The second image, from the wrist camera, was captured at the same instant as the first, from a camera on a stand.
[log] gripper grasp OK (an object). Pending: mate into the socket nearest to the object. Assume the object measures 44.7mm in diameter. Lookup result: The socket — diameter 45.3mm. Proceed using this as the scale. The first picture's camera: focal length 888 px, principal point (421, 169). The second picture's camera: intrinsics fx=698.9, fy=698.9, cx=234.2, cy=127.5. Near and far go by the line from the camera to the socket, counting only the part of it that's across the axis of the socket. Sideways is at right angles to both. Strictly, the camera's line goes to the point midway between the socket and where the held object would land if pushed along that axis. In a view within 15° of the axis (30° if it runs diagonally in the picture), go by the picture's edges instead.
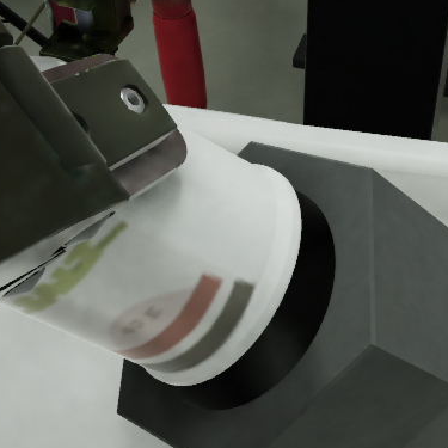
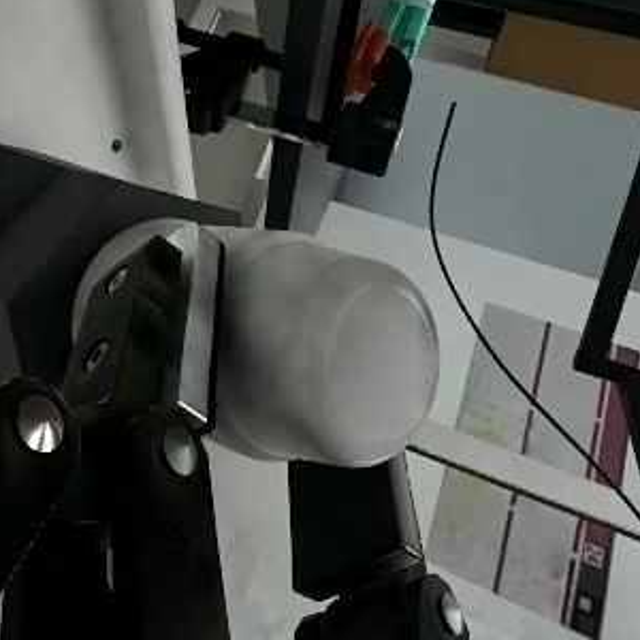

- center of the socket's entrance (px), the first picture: (239, 292)
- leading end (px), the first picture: (221, 273)
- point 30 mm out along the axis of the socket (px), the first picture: (122, 234)
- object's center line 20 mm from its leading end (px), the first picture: (135, 231)
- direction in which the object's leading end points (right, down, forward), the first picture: [0.63, 0.45, 0.63]
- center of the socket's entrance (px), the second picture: (151, 324)
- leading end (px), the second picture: (163, 316)
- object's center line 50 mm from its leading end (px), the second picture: (297, 345)
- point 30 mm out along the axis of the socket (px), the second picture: (223, 365)
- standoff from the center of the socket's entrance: 0.39 cm
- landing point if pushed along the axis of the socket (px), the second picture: (155, 311)
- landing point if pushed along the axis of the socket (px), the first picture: (235, 280)
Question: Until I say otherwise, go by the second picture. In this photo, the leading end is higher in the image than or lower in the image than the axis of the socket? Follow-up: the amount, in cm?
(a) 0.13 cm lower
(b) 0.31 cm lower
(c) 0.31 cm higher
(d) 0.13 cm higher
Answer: c
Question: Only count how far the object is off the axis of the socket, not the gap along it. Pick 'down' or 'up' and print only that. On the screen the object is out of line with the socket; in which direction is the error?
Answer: up
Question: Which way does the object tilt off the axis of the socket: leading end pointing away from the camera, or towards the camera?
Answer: away
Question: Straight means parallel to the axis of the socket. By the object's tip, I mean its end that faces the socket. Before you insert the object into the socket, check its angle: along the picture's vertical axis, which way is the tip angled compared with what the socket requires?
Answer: Down
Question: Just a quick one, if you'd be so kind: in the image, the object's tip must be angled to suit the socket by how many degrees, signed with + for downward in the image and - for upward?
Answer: -7°
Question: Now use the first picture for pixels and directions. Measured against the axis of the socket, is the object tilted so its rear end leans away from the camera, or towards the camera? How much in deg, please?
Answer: away, 10°
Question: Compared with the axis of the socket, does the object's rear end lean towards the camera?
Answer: no
